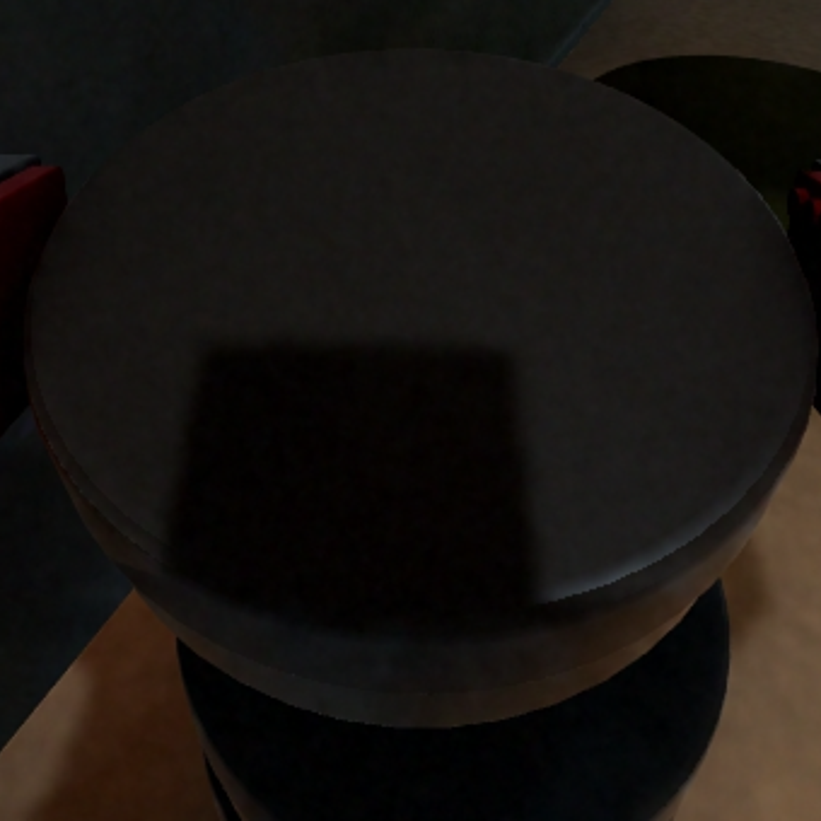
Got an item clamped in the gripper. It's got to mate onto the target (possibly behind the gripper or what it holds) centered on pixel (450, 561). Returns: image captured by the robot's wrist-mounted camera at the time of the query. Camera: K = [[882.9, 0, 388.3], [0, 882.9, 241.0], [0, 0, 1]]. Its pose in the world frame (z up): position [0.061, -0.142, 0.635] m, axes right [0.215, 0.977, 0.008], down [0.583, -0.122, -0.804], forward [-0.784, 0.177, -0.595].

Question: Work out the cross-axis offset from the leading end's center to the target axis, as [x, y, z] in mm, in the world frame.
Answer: [1.8, 5.9, 0.0]
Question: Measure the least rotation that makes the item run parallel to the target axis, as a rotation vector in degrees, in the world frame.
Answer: [-2, -7, 0]
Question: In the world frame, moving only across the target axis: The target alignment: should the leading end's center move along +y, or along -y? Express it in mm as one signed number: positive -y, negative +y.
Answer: -5.9
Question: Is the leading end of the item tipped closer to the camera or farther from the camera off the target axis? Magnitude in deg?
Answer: Farther, 7 deg
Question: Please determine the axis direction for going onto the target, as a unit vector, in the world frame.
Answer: [0.00, 0.00, -1.00]
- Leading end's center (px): [413, 392]
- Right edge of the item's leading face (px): [733, 414]
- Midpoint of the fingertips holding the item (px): [419, 234]
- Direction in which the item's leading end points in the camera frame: [0.01, 0.72, 0.69]
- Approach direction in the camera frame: [-0.01, 0.80, 0.60]
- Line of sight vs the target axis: 34 deg
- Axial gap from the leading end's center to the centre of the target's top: 34.3 mm
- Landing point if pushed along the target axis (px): [408, 558]
